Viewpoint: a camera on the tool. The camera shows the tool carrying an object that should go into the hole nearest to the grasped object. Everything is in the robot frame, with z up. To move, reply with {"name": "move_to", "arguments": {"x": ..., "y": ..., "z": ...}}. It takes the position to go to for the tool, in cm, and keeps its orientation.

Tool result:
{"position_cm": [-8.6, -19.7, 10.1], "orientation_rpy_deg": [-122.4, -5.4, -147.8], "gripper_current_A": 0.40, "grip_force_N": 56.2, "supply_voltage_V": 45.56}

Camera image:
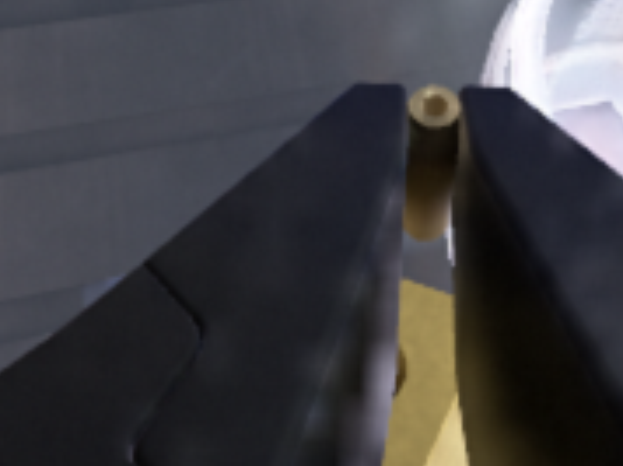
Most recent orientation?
[-122.4, -5.4, -147.8]
